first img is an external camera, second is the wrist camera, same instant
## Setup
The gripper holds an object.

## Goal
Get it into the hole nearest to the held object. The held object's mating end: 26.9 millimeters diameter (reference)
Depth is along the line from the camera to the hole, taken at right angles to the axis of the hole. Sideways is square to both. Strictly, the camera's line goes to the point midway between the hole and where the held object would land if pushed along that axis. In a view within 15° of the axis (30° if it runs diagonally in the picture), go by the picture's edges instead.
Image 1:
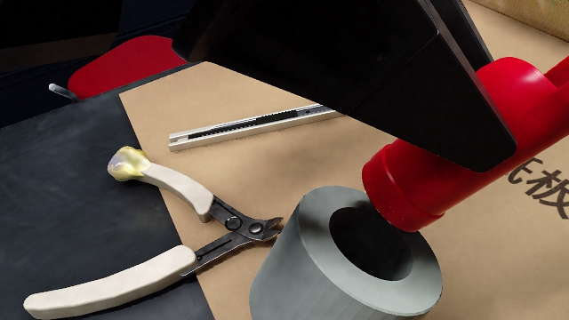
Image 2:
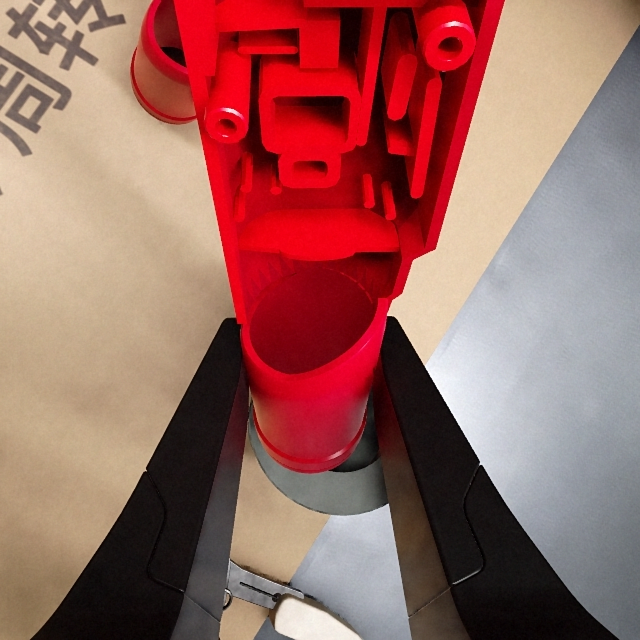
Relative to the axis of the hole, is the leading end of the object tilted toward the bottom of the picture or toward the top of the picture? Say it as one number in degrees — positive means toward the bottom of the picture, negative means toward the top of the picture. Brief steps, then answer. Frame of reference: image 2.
Leading end at [309, 422]
50 mm back along its center line: [311, 314]
If it were straight, that would be at [308, 385]
The difference has a component of 73.4 px toward the top of the picture
At about 5.69 px/mm, that's 73.4 / 5.69 = 12.9 mm
Its back end leans asin(12.9 / 50) = 15° that way, so its leading end points toward the bottom of the picture
Answer: 15

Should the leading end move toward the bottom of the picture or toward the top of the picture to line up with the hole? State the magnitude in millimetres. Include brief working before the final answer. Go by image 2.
Leading end at [309, 422], hole at [341, 416]
Gap along the axis ≈ 12.4 mm
Pushed straight in, it lands at [310, 428]
Its miss has a component of 11.8 px toward the bottom of the picture
Scale that way ≈ 3.71 px/mm
Offset = 11.8 / 3.71 = 3.2 mm
Answer: up, 3.2 mm

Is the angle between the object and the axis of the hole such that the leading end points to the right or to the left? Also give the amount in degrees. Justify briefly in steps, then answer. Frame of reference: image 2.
Leading end at [309, 422]
50 mm back along its center line: [311, 314]
If it were straight, that would be at [308, 385]
The difference has a component of 2.3 px to the right
At about 5.87 px/mm, that's 2.3 / 5.87 = 0.4 mm
Its back end leans asin(0.4 / 50) = 0° that way
Answer: 0 degrees
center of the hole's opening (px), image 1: [371, 241]
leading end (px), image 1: [391, 196]
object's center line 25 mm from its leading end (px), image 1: [455, 149]
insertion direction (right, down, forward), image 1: [-0.40, 0.75, 0.53]
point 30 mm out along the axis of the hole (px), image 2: [348, 398]
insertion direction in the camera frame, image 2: [-0.01, 0.30, 0.95]
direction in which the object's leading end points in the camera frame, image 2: [-0.02, 0.53, 0.85]
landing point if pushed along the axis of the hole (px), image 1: [371, 222]

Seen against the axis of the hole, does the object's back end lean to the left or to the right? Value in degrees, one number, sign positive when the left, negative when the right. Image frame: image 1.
-15

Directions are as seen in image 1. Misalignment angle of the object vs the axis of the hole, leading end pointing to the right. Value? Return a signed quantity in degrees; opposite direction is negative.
-15
